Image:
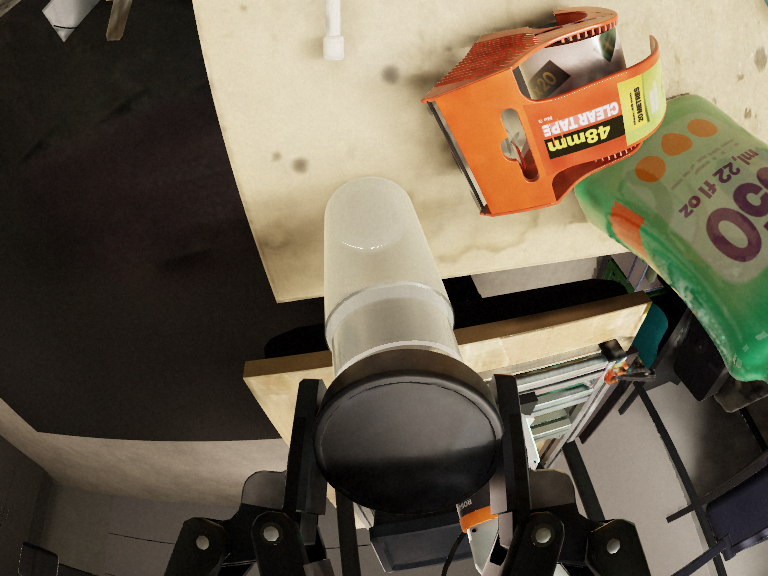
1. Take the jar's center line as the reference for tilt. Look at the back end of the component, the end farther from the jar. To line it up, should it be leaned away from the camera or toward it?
Away
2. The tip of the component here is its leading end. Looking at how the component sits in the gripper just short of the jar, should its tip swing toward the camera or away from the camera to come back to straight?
Its tip should swing 27.2° toward the camera.
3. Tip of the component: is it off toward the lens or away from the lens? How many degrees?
Away from the lens, 27.2°
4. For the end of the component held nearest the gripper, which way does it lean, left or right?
left
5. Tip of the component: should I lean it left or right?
Left.
